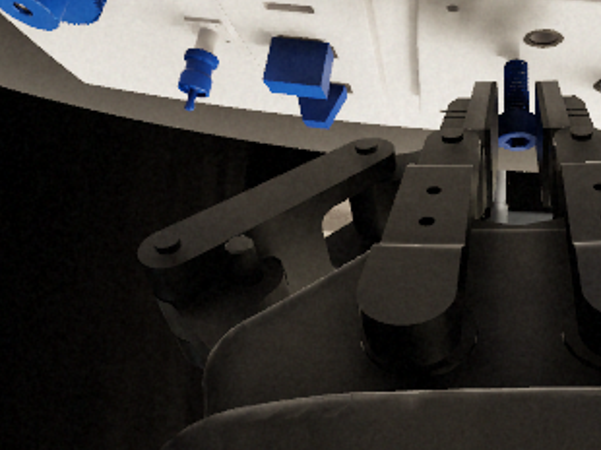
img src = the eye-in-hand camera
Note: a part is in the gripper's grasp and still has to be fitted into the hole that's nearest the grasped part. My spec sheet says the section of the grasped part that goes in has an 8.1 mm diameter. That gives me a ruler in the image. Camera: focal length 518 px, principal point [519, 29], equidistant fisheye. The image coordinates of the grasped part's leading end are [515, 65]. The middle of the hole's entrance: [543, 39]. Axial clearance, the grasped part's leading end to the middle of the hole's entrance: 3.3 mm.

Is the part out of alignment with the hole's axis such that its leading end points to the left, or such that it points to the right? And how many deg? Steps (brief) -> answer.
Leading end at [515, 65]
20 mm back along its center line: [516, 118]
If it were straight, that would be at [514, 122]
The difference has a component of 2.4 px to the right
At about 3.2 px/mm, that's 2.4 / 3.2 = 0.7 mm
Its tail end leans asin(0.7 / 20) = 2° that way, so its leading end points to the left
=> 2° left
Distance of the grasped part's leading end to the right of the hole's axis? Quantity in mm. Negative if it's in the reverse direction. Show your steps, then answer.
Leading end at [515, 65], hole at [543, 39]
Gap along the axis ≈ 3.3 mm
Pushed straight in, it lands at [516, 56]
Its miss has a component of 27.4 px to the left
Scale that way ≈ 3.1 px/mm
Offset = 27.4 / 3.1 = 8.8 mm
=> -8.8
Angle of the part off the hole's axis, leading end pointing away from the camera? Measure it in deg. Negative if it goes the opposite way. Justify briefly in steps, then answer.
If it were straight, the part would be seen about 66° from end-on
It's seen about 55° from end-on
Its tail end leans 66 - 55 = 11° nearer to the camera, so its leading end points further from the camera
=> 11
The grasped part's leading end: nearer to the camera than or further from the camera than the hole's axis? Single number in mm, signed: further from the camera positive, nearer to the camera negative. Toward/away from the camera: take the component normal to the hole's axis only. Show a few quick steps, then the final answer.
Leading end at [515, 65], hole at [543, 39]
Gap along the axis ≈ 3.3 mm
Pushed straight in, it lands at [516, 56]
Its miss has a component of 17.2 px further from the camera
Scale that way ≈ 1.37 px/mm
Offset = 17.2 / 1.37 = 12.6 mm
=> 12.6
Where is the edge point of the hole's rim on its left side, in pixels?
[529, 38]
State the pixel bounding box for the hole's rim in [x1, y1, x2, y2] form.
[529, 32, 557, 45]
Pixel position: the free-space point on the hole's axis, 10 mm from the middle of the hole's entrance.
[543, 68]
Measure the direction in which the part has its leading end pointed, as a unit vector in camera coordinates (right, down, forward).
[-0.02, -0.78, 0.63]
